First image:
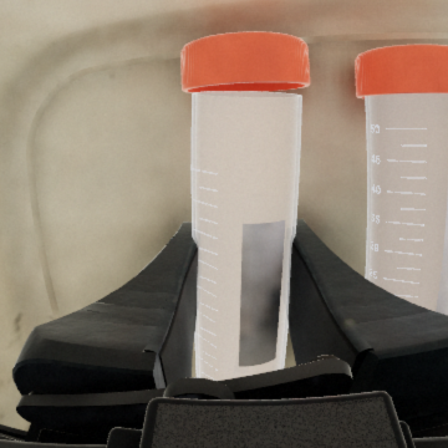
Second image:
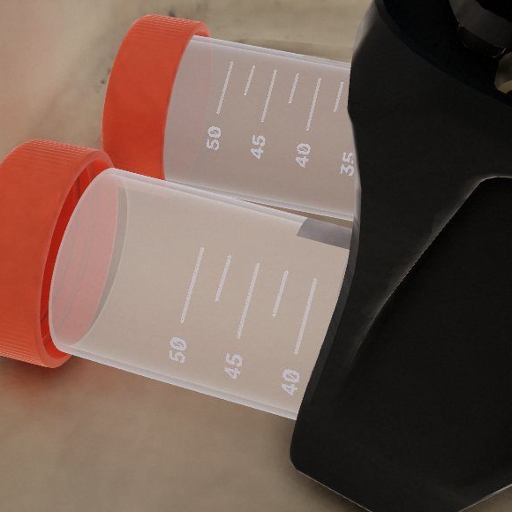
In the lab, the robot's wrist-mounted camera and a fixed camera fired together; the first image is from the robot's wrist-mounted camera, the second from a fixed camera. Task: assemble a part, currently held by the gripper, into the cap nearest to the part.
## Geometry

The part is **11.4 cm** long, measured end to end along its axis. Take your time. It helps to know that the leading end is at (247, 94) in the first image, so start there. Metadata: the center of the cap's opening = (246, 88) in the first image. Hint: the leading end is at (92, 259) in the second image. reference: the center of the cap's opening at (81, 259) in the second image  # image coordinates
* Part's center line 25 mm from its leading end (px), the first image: (245, 185)
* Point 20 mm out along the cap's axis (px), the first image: (249, 161)
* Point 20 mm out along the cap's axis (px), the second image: (202, 285)
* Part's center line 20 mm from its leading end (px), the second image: (211, 292)
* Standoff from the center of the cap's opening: 1.8 mm
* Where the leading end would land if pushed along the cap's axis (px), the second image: (81, 257)
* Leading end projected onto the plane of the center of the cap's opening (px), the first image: (246, 88)

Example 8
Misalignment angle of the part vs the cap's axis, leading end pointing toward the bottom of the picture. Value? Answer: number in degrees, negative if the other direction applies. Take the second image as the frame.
-3

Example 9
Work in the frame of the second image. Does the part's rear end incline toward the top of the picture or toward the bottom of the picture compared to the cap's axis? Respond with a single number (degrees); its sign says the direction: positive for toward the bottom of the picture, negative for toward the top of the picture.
3

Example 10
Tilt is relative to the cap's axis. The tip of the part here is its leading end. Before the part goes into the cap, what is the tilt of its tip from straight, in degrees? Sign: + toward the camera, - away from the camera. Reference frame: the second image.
-3°

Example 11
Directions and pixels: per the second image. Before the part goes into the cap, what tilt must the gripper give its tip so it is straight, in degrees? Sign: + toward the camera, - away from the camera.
+3°
